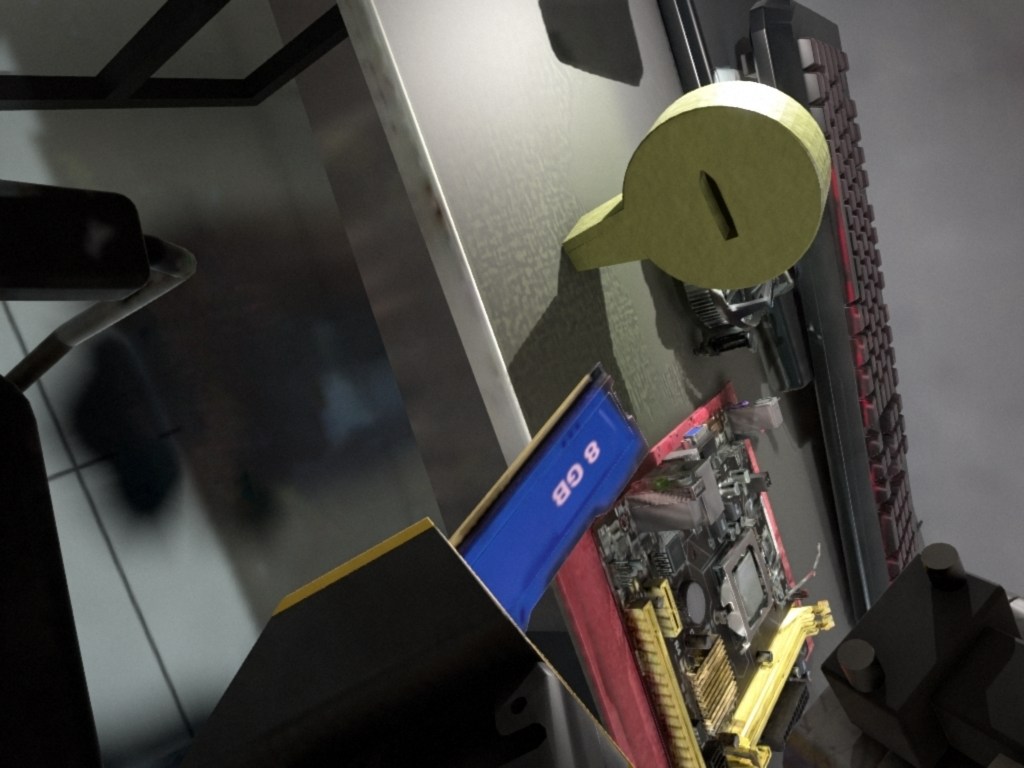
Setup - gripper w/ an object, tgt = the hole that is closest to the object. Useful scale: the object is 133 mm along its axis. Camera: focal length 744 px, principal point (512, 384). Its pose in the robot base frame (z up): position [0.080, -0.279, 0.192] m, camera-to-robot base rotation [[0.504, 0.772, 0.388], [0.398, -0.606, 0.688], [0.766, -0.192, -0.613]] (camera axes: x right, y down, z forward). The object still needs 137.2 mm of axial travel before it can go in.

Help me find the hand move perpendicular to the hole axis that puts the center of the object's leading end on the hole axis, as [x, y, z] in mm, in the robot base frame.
[0.2, 0.0, 0.1]

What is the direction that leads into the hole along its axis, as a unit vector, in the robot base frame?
[0.00, 1.00, 0.00]

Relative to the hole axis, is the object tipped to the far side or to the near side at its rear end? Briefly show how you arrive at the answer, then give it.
If it were straight, the object would be seen about 44° from end-on
It's seen about 51° from end-on
Its rear end leans 51 - 44 = 7° to the far side, so its leading end points to the near side
=> far side

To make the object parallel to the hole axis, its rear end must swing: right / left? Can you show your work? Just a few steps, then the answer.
Leading end at (621, 405)
50 mm back along its center line: (532, 523)
If it were straight, that would be at (563, 528)
The difference has a component of 30.5 px left
At about 3.89 px/mm, that's 30.5 / 3.89 = 7.8 mm
Its rear end leans asin(7.8 / 50) = 9° that way, so its leading end points right
=> right
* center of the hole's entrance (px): (717, 205)
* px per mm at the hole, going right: 2.4
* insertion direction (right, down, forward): [0.40, -0.61, 0.69]
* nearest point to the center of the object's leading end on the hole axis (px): (622, 406)
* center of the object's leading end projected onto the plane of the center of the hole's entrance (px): (716, 205)
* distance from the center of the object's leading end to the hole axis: 0.2 mm
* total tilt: 11°
